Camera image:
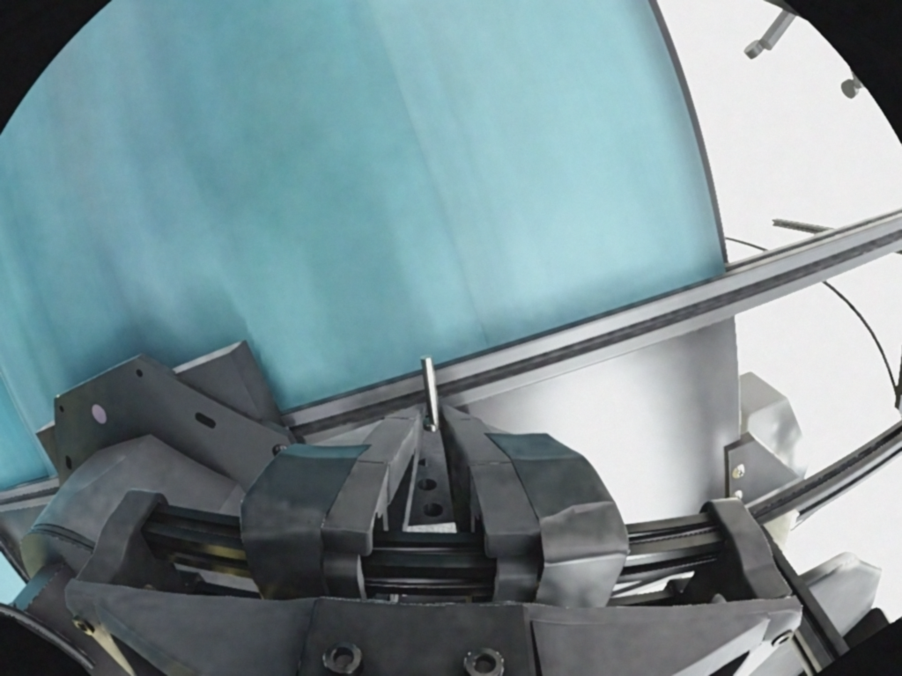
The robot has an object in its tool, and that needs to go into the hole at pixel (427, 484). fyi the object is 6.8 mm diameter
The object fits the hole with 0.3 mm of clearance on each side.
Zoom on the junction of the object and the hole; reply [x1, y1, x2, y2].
[380, 360, 570, 550]
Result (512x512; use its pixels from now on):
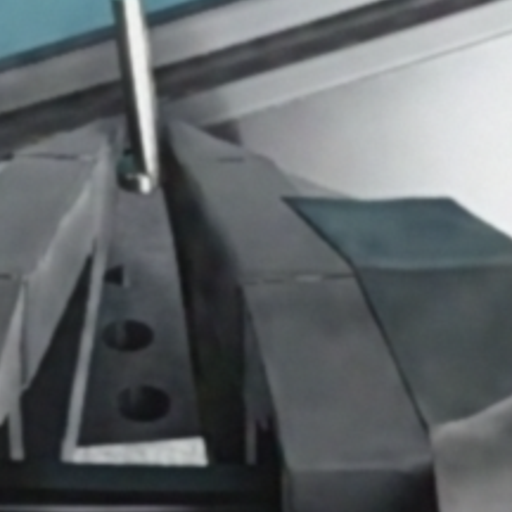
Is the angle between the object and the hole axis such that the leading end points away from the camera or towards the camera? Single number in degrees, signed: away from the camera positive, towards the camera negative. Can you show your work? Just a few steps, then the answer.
Leading end at (142, 181)
20 mm back along its center line: (123, 49)
If it were straight, that would be at (145, 47)
The difference has a component of 0.9 px towards the camera
At about 3.11 px/mm, that's 0.9 / 3.11 = 0.3 mm
Its rear end leans asin(0.3 / 20) = 1° that way, so its leading end points away from the camera
Final answer: +1
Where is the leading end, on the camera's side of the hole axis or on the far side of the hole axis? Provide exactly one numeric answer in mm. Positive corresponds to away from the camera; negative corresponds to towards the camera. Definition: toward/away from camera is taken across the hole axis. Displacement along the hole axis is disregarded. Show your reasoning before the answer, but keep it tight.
Leading end at (142, 181), hole at (127, 335)
Gap along the axis ≈ 21.6 mm
Pushed straight in, it lands at (139, 308)
Its miss has a component of 26.8 px away from the camera
Scale that way ≈ 4.15 px/mm
Offset = 26.8 / 4.15 = 6.5 mm
Final answer: +6.5
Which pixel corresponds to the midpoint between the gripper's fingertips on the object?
(142, 140)
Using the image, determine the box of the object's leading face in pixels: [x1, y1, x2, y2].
[117, 169, 167, 194]
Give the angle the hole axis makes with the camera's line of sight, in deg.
52°
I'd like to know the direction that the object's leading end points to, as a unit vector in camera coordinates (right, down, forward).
[0.10, 0.94, 0.33]
